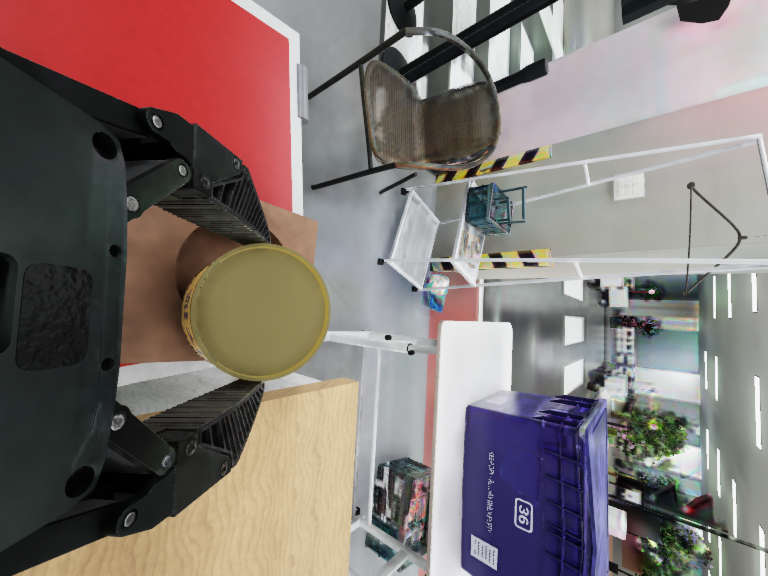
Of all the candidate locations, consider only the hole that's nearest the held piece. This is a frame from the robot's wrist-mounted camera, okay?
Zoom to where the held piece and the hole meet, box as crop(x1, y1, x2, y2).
crop(20, 180, 310, 470)
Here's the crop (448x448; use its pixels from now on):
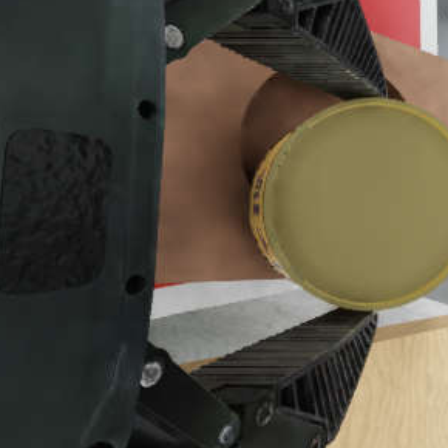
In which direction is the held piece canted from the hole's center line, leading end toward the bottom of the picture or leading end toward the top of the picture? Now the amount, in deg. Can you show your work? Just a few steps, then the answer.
Leading end at [353, 203]
30 mm back along its center line: [377, 202]
If it were straight, that would be at [392, 206]
The difference has a component of 4.7 px toward the top of the picture
At about 2.68 px/mm, that's 4.7 / 2.68 = 1.8 mm
Its rear end leans asin(1.8 / 30) = 3° that way, so its leading end points toward the bottom of the picture
=> down, 3°
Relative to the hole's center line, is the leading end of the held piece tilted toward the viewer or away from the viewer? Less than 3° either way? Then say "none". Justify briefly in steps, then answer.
Leading end at [353, 203]
30 mm back along its center line: [377, 202]
If it were straight, that would be at [392, 206]
The difference has a component of 14.2 px toward the viewer
At about 2.49 px/mm, that's 14.2 / 2.49 = 5.7 mm
Its rear end leans asin(5.7 / 30) = 11° that way, so its leading end points away from the viewer
=> away
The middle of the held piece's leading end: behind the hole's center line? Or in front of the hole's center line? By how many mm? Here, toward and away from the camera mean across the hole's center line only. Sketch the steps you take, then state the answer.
Leading end at [353, 203], hole at [342, 146]
Gap along the axis ≈ 8.2 mm
Pushed straight in, it lands at [344, 202]
Its miss has a component of 4.0 px away from the viewer
Scale that way ≈ 2.32 px/mm
Offset = 4.0 / 2.32 = 1.7 mm
=> behind, 1.7 mm
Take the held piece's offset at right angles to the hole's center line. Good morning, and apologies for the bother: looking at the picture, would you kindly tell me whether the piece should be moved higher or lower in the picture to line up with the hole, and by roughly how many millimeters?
Higher, by 24.0 mm
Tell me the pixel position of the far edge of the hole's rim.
[419, 151]
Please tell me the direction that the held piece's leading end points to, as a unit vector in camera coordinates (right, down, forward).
[-0.63, 0.07, 0.78]
